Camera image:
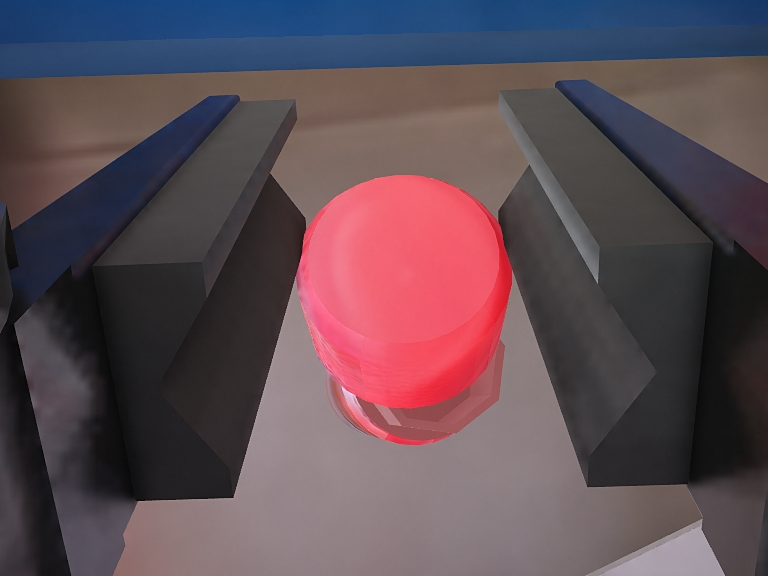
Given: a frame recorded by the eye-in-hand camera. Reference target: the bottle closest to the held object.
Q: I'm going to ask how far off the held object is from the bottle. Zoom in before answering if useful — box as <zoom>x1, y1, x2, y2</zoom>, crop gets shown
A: <zoom>250, 110, 590, 450</zoom>
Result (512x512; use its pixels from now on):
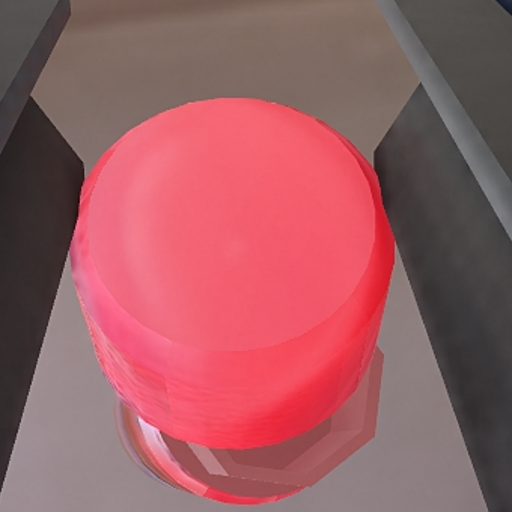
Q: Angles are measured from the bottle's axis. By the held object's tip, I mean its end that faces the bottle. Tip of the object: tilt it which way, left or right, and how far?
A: 8° to the left
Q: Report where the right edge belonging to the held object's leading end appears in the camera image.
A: (379, 304)
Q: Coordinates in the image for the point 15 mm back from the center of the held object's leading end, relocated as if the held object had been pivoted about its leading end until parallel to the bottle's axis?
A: (257, 293)
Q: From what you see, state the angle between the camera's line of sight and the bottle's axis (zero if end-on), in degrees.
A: 11
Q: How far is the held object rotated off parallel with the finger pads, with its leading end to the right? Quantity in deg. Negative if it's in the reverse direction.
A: 0
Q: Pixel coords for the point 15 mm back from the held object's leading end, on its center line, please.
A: (231, 241)
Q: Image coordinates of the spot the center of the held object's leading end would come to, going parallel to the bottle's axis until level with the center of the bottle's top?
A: (215, 325)
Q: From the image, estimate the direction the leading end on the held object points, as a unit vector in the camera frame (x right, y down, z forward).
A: [0.04, 0.45, 0.89]
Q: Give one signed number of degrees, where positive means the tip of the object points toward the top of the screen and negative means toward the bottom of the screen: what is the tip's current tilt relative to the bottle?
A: -18
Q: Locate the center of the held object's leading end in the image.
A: (234, 311)
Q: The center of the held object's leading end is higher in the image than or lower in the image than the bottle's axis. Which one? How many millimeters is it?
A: 6.1 mm higher
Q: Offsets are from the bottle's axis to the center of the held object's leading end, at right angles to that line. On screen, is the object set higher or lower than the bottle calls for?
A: higher
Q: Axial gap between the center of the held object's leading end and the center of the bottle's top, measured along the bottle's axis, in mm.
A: Unclear from nearly end-on: probably 2 to 18 mm. A look from the side would settle it.
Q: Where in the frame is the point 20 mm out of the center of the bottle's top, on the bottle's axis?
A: (319, 370)
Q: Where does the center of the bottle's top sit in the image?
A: (282, 381)
